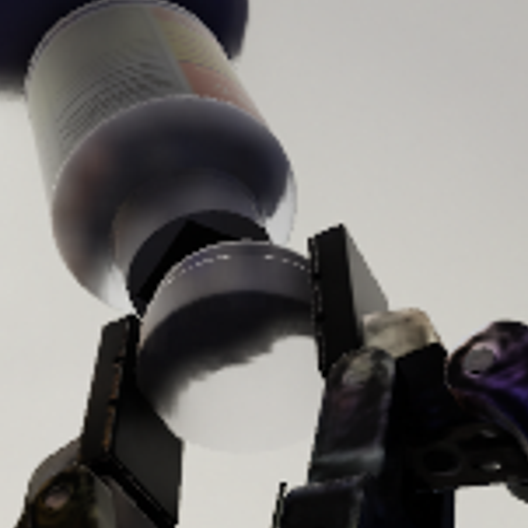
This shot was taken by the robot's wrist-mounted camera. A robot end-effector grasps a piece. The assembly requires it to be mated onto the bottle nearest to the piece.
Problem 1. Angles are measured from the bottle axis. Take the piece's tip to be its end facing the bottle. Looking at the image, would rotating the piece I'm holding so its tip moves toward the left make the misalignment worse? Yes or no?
No
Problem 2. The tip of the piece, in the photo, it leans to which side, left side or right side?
right
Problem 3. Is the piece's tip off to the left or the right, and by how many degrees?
The right, 14.8°
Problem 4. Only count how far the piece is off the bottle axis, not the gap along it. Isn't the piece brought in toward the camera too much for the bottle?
Yes
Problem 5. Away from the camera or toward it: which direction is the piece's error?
Toward the camera.
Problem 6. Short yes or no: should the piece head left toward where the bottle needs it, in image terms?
Yes
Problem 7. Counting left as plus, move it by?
4.7 mm
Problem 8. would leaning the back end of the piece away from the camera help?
yes
